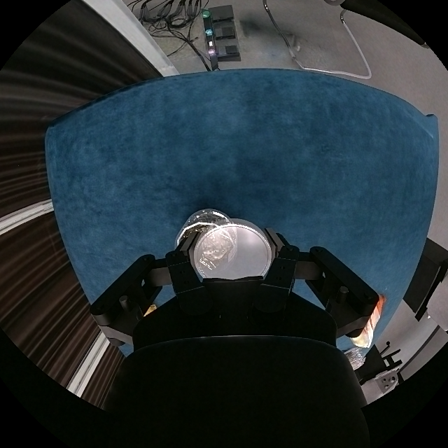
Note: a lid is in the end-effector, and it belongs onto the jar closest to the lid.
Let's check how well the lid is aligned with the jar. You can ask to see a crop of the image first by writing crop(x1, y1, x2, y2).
crop(150, 140, 360, 350)
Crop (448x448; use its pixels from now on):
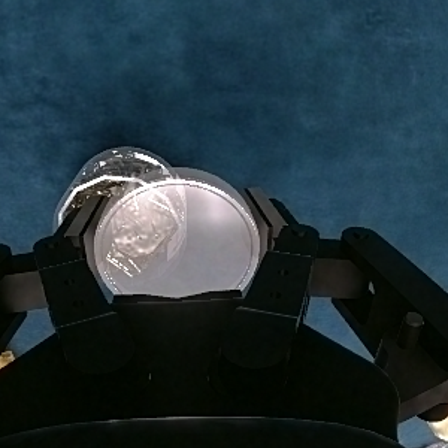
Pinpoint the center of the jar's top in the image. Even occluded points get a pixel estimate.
[118, 234]
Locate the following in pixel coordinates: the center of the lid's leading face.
[176, 242]
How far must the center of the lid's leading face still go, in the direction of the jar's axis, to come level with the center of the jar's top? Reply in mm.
13.5 mm
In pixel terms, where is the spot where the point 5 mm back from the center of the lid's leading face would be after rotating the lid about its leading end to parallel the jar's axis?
[176, 249]
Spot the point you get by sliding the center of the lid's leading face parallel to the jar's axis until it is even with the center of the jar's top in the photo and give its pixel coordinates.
[176, 225]
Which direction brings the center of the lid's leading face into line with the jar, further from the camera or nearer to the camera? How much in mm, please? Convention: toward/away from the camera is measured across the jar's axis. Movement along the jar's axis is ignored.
7.8 mm further
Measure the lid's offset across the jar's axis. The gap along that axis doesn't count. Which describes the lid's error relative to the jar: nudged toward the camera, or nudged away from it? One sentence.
It's nudged toward the camera.
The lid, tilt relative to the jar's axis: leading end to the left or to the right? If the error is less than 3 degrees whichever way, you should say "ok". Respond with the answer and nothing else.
ok
